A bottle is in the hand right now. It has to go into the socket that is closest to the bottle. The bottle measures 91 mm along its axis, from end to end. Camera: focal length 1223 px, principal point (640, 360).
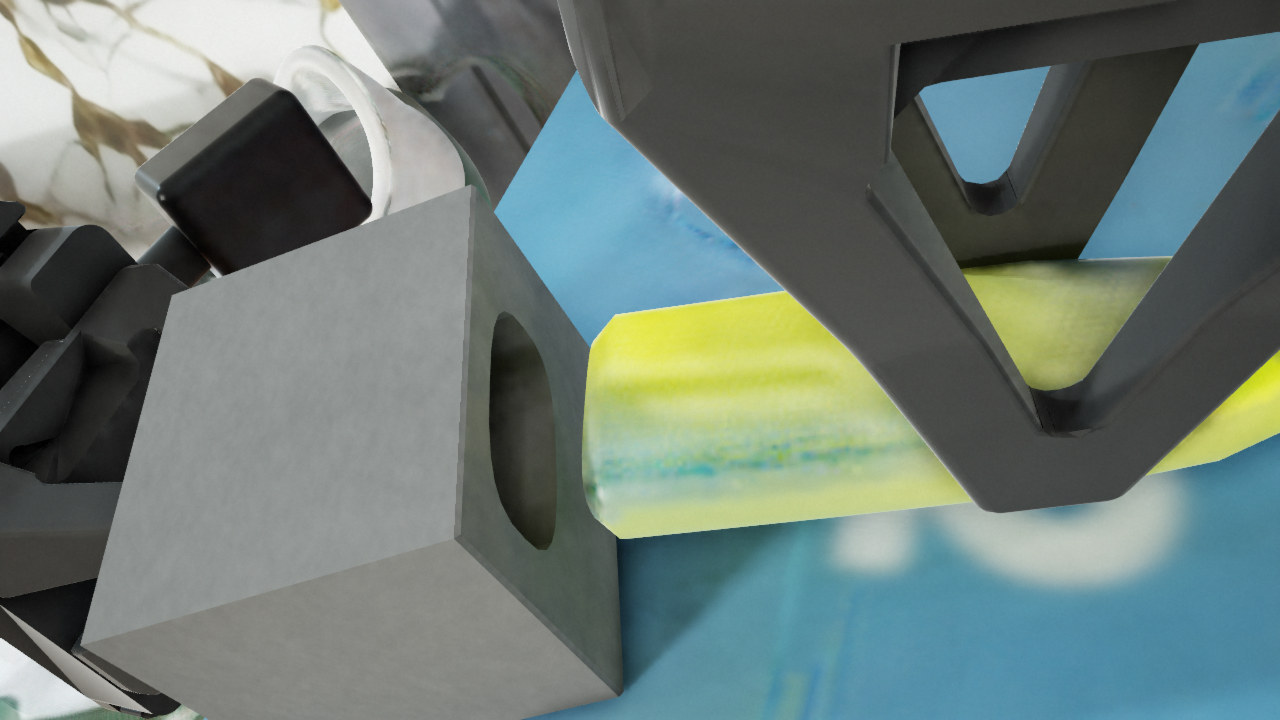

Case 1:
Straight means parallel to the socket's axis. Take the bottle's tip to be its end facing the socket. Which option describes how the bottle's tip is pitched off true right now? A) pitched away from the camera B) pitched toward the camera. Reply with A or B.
B
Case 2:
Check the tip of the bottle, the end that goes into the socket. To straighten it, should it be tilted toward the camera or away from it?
Away from it
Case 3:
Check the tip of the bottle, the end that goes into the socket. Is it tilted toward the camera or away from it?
Toward the camera
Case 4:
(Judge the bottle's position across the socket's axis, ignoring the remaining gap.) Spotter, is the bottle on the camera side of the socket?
Yes
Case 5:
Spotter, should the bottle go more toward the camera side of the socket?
No
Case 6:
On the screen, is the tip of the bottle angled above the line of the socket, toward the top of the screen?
Yes
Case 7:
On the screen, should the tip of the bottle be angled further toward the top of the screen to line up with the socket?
No
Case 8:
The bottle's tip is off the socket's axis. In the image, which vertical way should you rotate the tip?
Down
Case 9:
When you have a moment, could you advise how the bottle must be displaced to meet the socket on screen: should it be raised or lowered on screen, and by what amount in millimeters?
Raised, 2.5 mm
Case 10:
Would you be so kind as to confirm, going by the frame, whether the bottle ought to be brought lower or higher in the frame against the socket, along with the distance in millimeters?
Higher, 2.5 mm
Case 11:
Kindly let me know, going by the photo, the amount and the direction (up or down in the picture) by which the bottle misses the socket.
Down, 2.5 mm
